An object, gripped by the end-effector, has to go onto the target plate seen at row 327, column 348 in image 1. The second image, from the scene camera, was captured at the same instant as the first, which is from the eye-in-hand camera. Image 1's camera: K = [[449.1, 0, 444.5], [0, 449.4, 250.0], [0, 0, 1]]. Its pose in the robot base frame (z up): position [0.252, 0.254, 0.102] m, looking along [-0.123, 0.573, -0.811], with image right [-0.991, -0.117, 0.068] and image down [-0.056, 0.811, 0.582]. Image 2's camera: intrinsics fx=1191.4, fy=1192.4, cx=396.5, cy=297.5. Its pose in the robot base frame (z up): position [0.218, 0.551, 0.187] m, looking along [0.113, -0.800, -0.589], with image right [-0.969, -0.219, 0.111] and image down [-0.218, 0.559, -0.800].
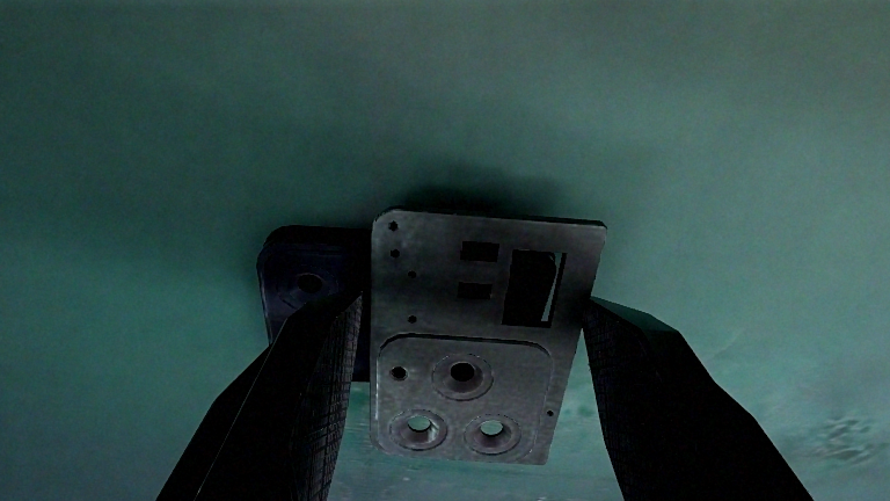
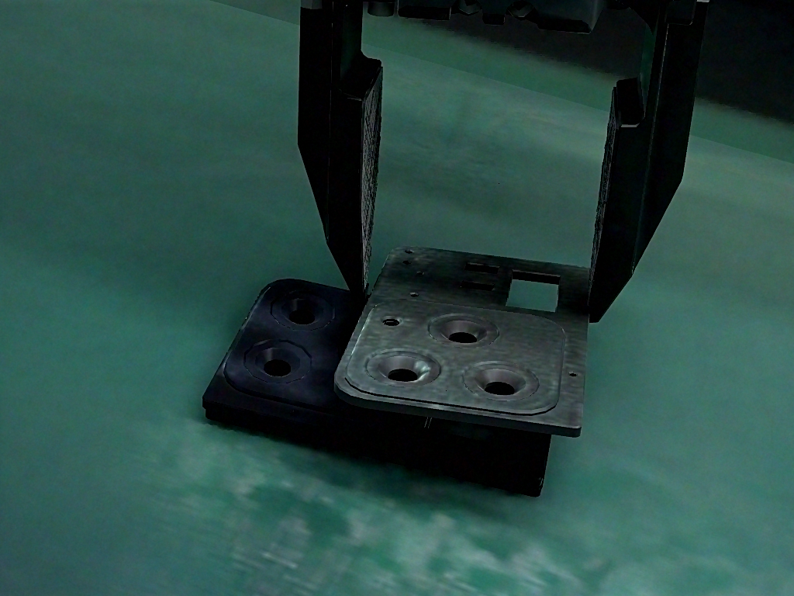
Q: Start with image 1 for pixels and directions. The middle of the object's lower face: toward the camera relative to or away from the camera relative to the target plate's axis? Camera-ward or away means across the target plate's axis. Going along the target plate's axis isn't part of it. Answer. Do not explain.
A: Toward

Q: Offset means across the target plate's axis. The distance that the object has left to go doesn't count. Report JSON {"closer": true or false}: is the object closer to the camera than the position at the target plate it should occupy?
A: {"closer": true}

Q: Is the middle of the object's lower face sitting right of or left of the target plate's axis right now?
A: Right

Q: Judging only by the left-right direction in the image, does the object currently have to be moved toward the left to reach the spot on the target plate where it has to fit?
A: Yes

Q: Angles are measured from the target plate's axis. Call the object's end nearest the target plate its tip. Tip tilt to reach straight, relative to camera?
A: 9° toward the camera.

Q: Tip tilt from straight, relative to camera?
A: 9° away from the camera.

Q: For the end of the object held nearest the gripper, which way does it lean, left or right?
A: left

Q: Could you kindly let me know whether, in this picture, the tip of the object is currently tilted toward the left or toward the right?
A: The tip is tilted toward the right.

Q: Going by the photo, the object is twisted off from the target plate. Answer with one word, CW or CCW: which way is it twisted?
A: CCW
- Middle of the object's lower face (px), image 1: (471, 350)
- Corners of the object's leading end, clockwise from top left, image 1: (372, 203), (606, 221), (544, 459), (370, 448)
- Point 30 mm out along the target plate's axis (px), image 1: (333, 428)
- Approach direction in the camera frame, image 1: [-0.07, -0.58, 0.81]
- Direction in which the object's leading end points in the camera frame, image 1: [0.01, -0.44, 0.90]
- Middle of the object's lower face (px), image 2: (473, 332)
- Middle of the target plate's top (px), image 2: (328, 350)
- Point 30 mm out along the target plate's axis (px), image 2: (339, 242)
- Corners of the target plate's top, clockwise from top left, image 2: (269, 272), (441, 311), (397, 443), (199, 395)
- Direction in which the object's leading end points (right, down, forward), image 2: [-0.05, 0.89, 0.45]
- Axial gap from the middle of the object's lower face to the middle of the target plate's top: 11 mm
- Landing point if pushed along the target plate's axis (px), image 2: (466, 370)
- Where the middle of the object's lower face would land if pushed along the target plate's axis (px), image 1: (466, 319)

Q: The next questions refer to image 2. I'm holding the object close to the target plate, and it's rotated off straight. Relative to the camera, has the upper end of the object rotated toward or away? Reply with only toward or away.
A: away

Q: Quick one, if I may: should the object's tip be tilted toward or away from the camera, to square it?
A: Away
